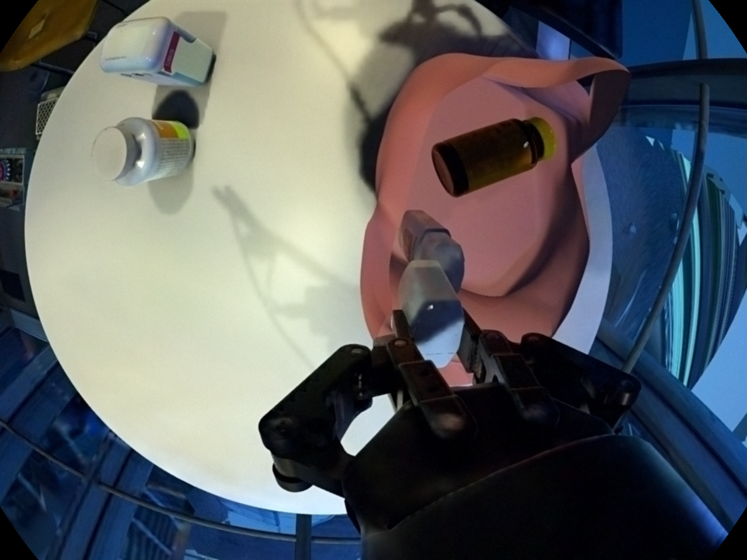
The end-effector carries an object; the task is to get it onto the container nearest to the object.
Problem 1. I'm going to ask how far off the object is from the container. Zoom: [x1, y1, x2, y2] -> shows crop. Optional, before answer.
[340, 210, 500, 370]
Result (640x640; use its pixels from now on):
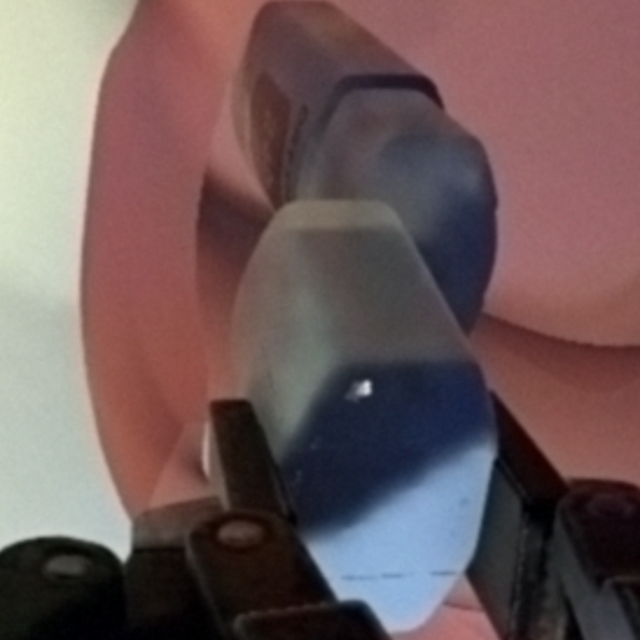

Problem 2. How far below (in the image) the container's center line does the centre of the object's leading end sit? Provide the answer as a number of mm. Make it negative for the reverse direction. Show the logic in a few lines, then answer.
Leading end at (323, 331), container at (421, 256)
Gap along the axis ≈ 2.7 mm
Pushed straight on, it lands at (319, 323)
Its miss has a component of 63.4 px toward the bottom of the picture
Scale that way ≈ 5.79 px/mm
Offset = 63.4 / 5.79 = 10.9 mm
Answer: 10.9

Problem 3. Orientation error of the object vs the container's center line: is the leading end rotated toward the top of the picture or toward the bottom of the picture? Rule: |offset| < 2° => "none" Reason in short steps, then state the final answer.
Leading end at (323, 331)
30 mm back along its center line: (362, 446)
If it were straight, that would be at (372, 429)
The difference has a component of 17.9 px toward the bottom of the picture
At about 6.32 px/mm, that's 17.9 / 6.32 = 2.8 mm
Its tail end leans asin(2.8 / 30) = 5° that way, so its leading end points toward the top of the picture
Answer: Up

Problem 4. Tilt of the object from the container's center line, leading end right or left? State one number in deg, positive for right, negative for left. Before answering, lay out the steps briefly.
Leading end at (323, 331)
30 mm back along its center line: (362, 446)
If it were straight, that would be at (372, 429)
The difference has a component of 8.2 px left
At about 7.09 px/mm, that's 8.2 / 7.09 = 1.2 mm
Its tail end leans asin(1.2 / 30) = 2° that way, so its leading end points right
Answer: 2

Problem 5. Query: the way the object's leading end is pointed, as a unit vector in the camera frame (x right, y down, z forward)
[-0.04, -0.49, 0.87]

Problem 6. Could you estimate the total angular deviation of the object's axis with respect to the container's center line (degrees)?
6°
